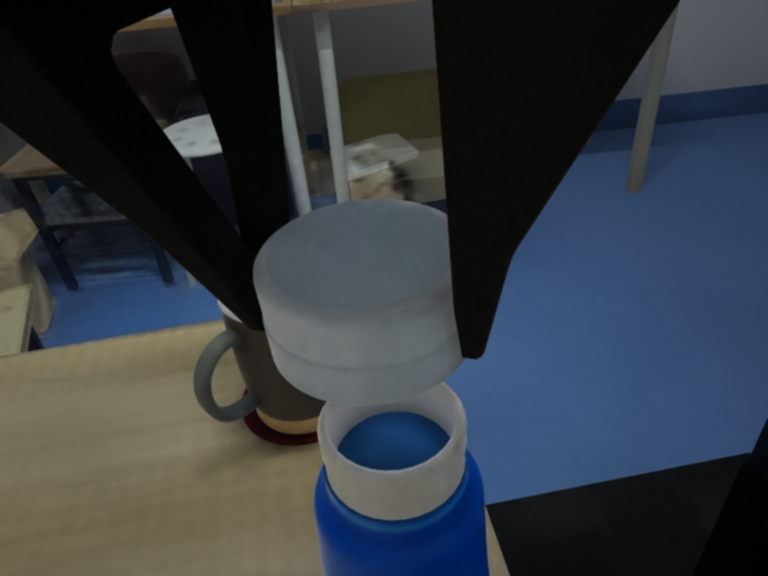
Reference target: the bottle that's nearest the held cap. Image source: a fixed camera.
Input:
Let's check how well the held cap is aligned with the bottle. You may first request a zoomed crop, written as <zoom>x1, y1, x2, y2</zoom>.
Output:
<zoom>210, 186, 600, 576</zoom>
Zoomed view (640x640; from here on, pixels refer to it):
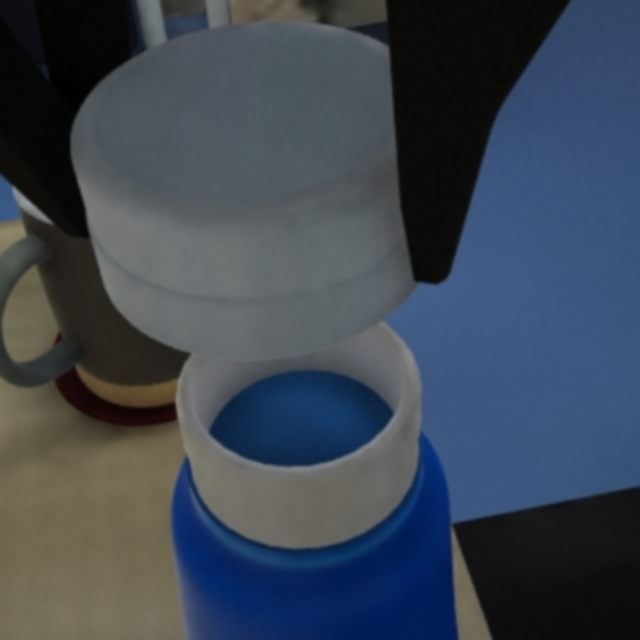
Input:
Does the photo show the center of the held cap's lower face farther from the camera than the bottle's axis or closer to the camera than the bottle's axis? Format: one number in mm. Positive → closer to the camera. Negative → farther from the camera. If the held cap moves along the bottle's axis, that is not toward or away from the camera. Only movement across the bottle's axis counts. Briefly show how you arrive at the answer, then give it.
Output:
Leading end at [267, 238], bottle at [297, 378]
Gap along the axis ≈ 28.6 mm
Pushed straight on, it lands at [284, 392]
Its miss has a component of 13.4 px closer to the camera
Scale that way ≈ 5.4 px/mm
Offset = 13.4 / 5.4 = 2.5 mm
Final answer: 2.5
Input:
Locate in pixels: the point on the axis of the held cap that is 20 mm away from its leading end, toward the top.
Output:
[249, 102]
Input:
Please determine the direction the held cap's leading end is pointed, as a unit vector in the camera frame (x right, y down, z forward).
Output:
[0.09, 0.80, 0.60]
